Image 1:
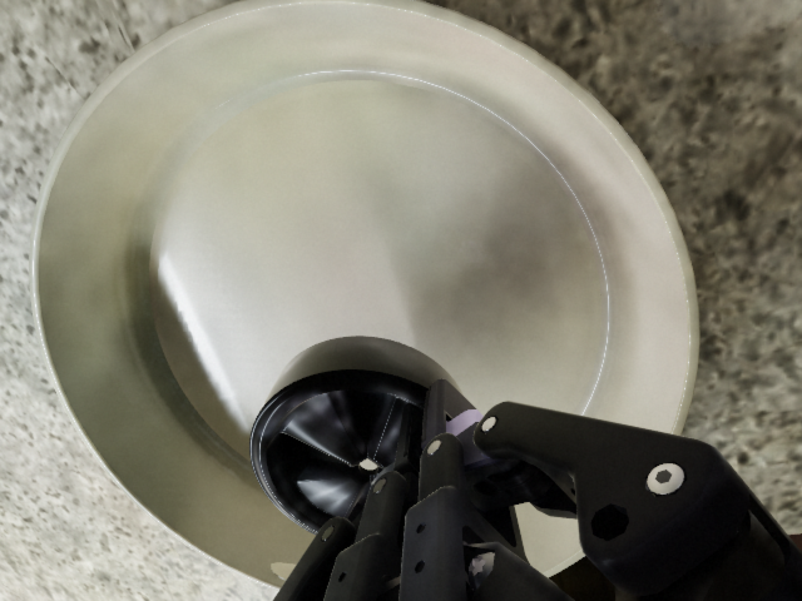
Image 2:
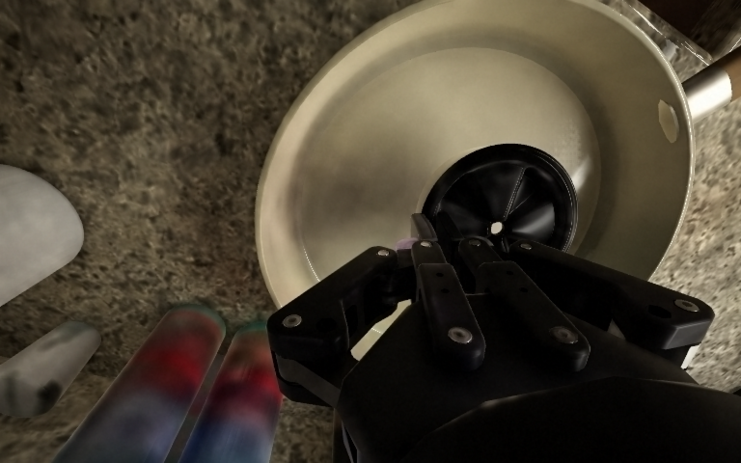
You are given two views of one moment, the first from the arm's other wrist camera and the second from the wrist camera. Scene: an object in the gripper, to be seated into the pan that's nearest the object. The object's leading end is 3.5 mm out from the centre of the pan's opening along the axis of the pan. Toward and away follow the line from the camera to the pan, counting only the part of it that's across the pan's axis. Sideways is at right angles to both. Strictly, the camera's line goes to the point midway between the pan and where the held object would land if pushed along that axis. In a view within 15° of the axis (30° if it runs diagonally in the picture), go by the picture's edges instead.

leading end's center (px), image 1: [370, 422]
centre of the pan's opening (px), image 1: [336, 378]
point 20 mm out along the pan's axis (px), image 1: [322, 404]
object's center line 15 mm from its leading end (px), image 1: [365, 445]
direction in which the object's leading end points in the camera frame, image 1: [0.07, -0.39, 0.92]
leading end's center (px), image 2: [481, 217]
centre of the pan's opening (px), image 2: [473, 248]
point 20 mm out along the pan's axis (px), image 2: [485, 263]
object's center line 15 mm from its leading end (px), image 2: [491, 225]
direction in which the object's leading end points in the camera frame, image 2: [-0.03, -0.36, 0.93]
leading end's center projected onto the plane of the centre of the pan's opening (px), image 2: [479, 215]
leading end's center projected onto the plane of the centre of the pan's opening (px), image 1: [371, 417]

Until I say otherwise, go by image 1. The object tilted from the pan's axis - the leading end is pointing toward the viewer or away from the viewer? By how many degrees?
0.5 degrees toward

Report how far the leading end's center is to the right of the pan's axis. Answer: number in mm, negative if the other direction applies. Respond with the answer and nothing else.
21.1

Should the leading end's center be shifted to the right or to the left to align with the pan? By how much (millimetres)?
21.1 mm left

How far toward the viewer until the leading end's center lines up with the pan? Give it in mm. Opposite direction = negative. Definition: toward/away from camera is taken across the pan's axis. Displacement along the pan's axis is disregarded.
11.3

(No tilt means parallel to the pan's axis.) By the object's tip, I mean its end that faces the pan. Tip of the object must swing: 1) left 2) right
2

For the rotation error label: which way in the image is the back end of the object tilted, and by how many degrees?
Right, 4.7°

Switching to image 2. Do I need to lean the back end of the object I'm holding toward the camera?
No.
